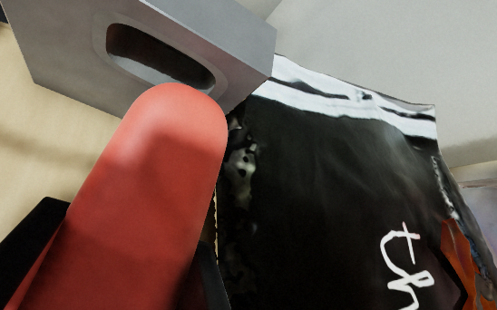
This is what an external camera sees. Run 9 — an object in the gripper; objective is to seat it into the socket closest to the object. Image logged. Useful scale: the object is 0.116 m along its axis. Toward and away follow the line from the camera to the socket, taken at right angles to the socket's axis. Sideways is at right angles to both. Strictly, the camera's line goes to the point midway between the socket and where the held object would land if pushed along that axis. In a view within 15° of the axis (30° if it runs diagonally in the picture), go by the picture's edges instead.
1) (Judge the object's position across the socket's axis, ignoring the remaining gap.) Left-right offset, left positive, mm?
-13.9 mm
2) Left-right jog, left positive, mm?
13.9 mm
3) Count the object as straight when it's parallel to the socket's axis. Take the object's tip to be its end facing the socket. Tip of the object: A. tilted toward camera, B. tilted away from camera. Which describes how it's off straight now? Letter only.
A
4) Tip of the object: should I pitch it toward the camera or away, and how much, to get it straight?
Away, 18°
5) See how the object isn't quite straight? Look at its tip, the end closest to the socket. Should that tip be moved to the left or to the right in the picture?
Left
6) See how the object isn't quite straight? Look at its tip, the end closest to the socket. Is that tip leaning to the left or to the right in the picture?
Right
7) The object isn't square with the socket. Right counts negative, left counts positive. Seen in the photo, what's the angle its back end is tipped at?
2°
